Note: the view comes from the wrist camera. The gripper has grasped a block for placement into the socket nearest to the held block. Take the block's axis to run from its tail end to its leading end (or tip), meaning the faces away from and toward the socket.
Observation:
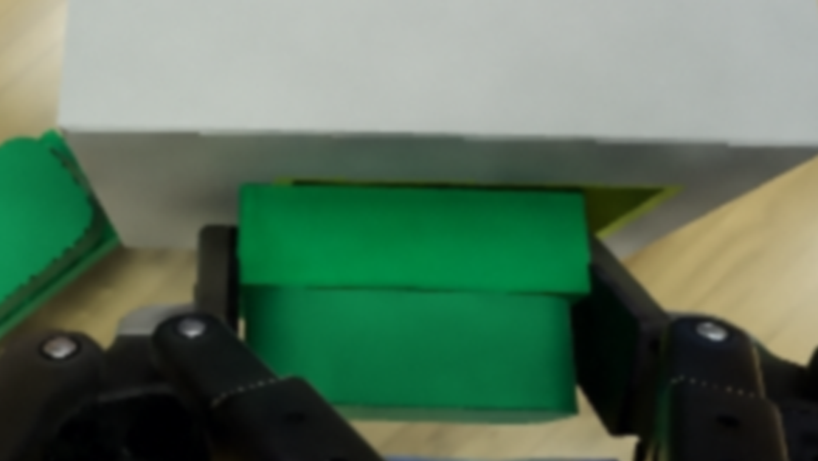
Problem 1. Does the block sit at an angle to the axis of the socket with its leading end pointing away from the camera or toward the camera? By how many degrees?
Away, 2°
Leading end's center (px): x=396, y=214
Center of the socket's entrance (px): x=454, y=212
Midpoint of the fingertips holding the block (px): x=391, y=265
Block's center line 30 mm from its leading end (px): x=401, y=365
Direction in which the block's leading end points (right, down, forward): [0.03, -0.95, 0.31]
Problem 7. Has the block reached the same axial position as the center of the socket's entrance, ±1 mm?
Yes
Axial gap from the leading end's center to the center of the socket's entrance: 0.8 mm
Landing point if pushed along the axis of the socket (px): x=396, y=211
